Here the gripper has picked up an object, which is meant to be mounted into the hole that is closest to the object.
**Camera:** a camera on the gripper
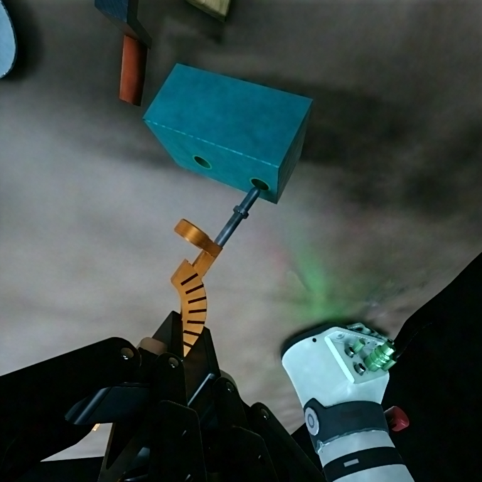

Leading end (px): (257, 188)
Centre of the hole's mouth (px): (259, 184)
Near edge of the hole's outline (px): (261, 180)
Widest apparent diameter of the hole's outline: 19 px
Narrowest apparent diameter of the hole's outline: 8 px
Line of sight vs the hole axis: 67 deg
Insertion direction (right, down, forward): [0.44, -0.89, 0.13]
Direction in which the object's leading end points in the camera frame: [0.56, -0.81, 0.14]
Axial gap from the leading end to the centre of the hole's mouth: 3 mm
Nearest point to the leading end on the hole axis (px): (257, 188)
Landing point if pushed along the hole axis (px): (259, 184)
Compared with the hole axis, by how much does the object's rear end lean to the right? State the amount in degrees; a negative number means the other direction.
-8
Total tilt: 8 deg
